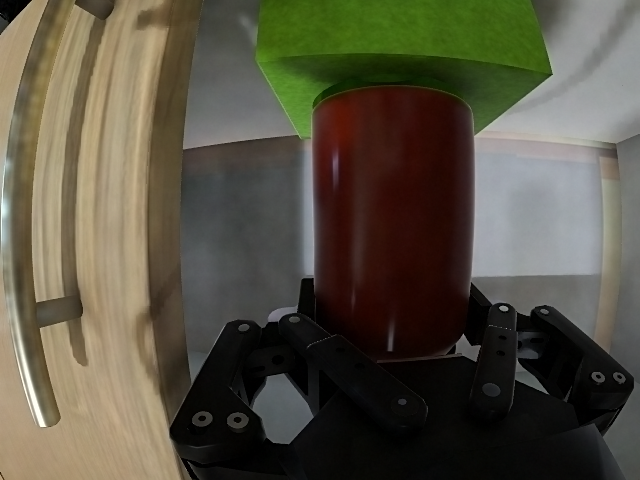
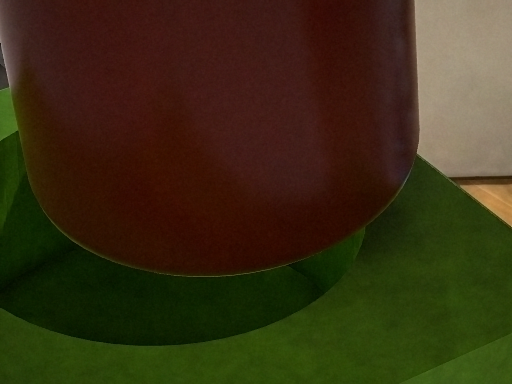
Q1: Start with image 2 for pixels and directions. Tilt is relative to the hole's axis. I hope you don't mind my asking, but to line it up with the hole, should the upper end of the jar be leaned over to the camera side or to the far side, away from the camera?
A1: Far side
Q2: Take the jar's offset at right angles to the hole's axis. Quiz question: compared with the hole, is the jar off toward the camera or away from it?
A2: Away from it
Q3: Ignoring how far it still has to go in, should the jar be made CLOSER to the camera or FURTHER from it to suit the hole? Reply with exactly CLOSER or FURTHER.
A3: CLOSER
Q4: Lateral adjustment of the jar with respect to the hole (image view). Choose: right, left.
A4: Left
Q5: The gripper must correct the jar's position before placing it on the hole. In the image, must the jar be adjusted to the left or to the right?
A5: To the left
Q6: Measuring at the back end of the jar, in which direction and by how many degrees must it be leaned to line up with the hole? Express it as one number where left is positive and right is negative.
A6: -6°
